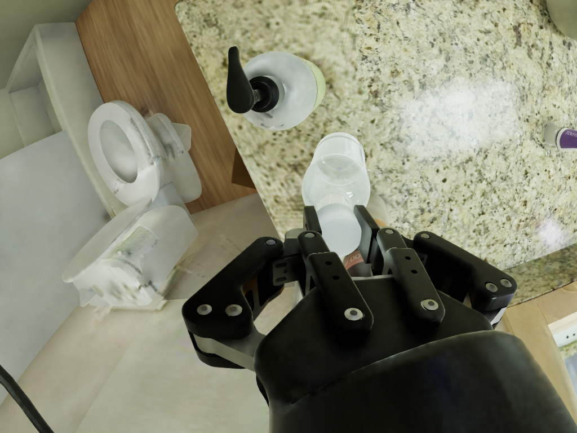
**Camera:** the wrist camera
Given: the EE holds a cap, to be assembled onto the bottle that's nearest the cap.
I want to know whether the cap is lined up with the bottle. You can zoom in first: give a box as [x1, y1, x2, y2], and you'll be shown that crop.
[280, 160, 380, 260]
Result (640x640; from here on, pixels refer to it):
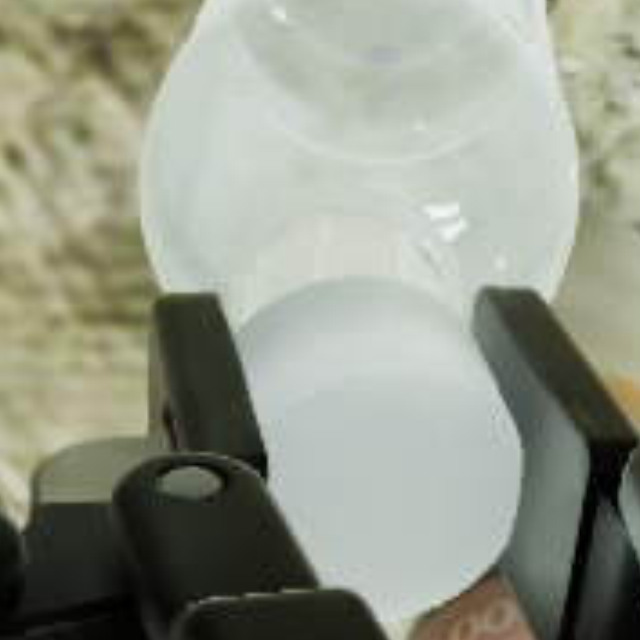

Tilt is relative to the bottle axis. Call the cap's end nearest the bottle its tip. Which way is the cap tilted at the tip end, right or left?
Left

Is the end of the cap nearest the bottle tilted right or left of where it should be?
left

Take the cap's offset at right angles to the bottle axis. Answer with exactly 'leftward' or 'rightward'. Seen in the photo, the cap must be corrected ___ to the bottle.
leftward

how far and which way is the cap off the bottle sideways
1 mm right

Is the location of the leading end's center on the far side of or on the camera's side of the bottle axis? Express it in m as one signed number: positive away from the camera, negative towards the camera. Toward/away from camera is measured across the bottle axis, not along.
-0.006

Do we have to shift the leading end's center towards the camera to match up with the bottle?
No
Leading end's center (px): (345,404)
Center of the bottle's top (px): (336,369)
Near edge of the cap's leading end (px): (360,273)
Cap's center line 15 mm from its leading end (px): (374,486)
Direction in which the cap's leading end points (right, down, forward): [-0.03, -0.48, 0.88]
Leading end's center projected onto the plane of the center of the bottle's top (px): (354,324)
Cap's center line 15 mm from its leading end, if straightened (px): (335,488)
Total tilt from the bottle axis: 14°
